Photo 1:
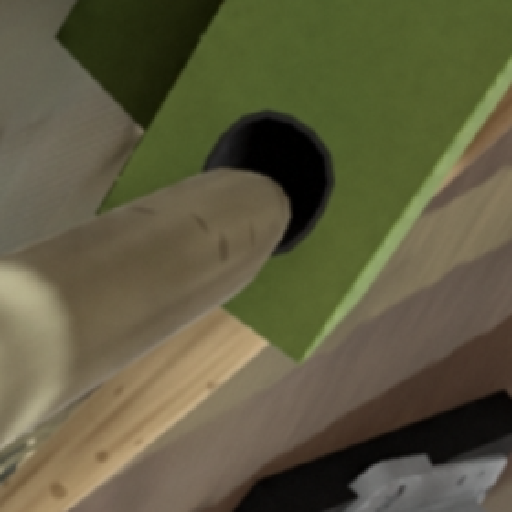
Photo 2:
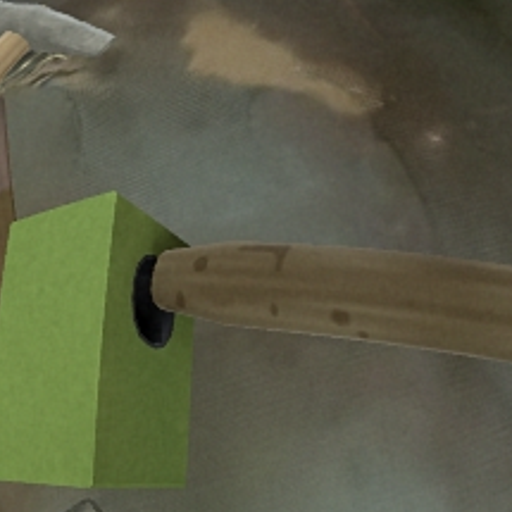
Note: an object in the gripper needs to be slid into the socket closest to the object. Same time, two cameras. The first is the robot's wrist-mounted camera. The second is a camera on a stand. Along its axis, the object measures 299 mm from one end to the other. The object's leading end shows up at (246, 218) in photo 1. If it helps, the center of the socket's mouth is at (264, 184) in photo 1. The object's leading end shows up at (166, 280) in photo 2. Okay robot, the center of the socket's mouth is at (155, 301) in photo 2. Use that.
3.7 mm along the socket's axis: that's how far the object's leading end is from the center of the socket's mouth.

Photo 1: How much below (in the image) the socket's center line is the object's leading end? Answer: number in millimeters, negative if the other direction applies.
5
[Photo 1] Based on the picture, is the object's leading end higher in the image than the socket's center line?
No
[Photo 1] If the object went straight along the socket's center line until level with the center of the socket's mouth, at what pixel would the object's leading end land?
(254, 212)
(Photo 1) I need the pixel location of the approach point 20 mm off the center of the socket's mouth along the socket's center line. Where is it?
(222, 217)
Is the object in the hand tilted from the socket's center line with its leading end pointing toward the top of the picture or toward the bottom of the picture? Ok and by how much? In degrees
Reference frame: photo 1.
Down, 8°
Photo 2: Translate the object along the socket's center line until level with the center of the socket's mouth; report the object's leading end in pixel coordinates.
(154, 282)
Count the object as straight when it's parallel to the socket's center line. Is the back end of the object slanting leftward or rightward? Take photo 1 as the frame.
It slants rightward.
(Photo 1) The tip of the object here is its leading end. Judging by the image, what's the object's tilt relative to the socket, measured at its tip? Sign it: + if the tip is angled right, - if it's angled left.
-4°
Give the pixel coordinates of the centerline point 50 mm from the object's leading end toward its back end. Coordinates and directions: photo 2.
(354, 291)
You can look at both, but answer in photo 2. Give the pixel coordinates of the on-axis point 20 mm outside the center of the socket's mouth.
(223, 292)
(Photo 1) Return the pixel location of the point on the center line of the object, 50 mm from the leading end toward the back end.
(154, 270)
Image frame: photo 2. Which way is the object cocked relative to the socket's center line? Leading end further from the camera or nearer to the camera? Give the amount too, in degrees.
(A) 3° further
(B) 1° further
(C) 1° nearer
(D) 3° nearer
A
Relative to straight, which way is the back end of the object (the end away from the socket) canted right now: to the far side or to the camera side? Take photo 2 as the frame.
Camera side
